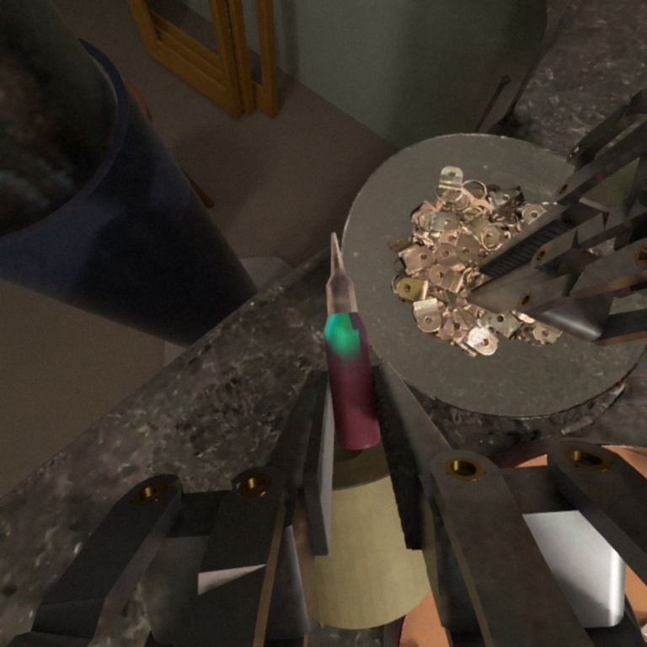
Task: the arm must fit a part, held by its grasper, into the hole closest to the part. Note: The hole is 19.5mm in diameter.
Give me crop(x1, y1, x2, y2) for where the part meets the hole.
crop(210, 280, 480, 550)
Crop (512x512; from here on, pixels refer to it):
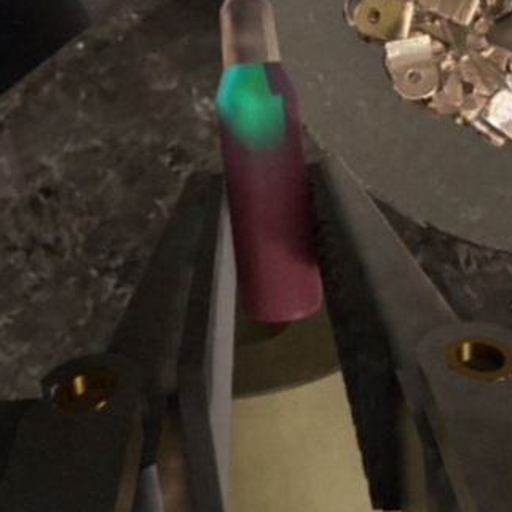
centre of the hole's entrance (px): [249, 328]
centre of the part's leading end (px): [281, 307]
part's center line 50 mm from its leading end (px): [252, 69]
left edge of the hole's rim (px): [210, 334]
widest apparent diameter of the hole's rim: 80 px
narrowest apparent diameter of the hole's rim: 30 px
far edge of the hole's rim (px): [248, 313]
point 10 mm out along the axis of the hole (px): [242, 287]
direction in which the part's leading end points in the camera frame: [0.12, 0.99, -0.04]
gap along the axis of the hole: 12 mm
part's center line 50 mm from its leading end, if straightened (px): [240, 71]
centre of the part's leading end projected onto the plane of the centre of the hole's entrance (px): [291, 364]

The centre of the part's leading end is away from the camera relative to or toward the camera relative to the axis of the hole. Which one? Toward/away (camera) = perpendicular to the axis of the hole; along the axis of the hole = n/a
toward

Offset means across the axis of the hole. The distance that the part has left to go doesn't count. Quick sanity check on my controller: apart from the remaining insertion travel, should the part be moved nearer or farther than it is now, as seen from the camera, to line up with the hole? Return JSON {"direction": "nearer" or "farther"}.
{"direction": "farther"}

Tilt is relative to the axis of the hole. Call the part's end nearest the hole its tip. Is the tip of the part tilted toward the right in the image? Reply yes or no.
no

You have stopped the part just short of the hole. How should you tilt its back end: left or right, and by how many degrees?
Left, 3°
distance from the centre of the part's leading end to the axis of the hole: 25 mm
